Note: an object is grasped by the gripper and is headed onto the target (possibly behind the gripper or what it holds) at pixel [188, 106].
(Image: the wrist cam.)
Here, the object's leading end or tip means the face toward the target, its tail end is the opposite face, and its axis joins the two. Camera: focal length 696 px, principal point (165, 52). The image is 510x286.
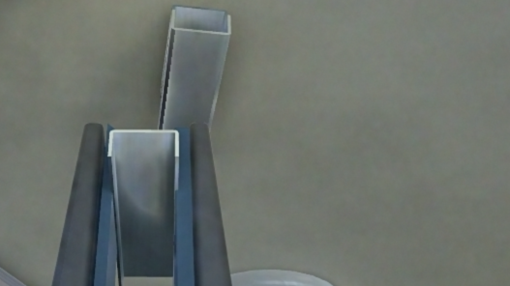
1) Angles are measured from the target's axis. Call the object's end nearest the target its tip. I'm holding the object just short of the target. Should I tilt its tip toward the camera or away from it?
Toward the camera.
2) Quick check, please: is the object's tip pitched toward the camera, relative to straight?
No
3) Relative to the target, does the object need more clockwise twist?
Yes.
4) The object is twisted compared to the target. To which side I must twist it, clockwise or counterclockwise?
Clockwise
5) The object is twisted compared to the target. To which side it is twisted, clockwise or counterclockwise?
Counterclockwise
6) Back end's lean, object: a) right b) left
a
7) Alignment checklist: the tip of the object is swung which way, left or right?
left
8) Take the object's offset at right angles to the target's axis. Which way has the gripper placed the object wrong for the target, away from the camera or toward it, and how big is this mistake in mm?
Away from the camera, 2 mm.
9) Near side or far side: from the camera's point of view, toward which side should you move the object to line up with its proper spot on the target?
Near side
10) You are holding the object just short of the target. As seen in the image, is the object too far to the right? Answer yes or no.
No
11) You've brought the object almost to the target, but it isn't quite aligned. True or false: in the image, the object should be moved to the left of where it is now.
False
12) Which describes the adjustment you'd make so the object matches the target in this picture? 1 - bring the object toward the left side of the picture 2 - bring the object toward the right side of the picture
2
